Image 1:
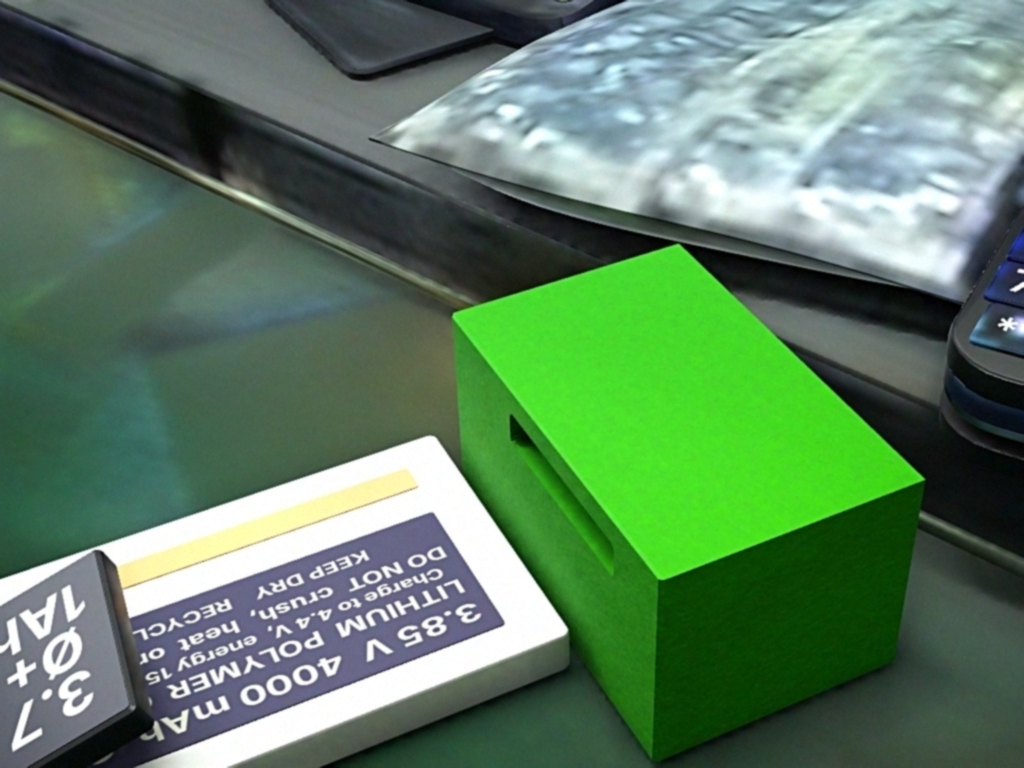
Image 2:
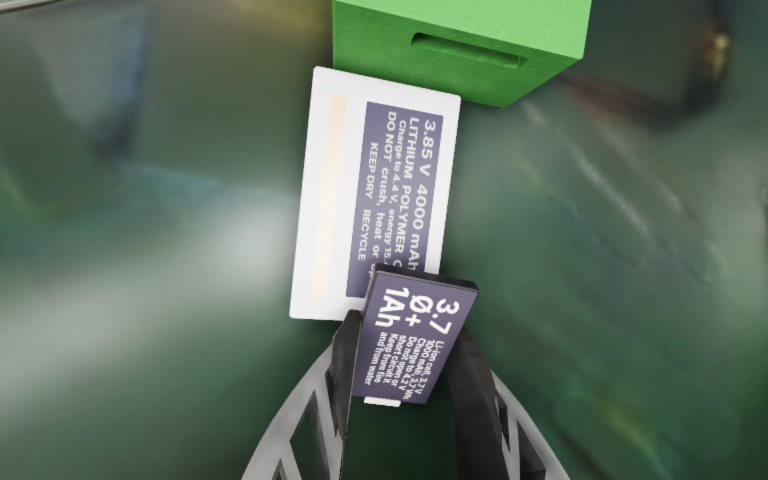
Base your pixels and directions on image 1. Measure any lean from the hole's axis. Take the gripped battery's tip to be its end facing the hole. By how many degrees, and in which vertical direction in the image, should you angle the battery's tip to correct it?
11° down
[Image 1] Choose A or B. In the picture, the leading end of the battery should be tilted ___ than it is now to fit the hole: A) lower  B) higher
A
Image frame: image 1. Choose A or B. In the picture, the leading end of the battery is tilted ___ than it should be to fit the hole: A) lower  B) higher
B
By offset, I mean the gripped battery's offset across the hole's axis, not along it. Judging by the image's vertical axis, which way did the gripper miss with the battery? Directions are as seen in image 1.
Up
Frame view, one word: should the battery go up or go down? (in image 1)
down
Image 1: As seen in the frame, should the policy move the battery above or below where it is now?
Below
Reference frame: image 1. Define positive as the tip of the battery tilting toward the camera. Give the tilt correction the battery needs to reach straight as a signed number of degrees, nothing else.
-19
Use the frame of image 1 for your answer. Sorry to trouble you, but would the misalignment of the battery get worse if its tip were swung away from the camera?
No
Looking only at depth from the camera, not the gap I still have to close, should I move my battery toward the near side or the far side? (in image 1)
Toward the near side.
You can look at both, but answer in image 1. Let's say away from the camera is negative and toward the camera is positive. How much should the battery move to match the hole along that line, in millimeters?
+2.8 mm
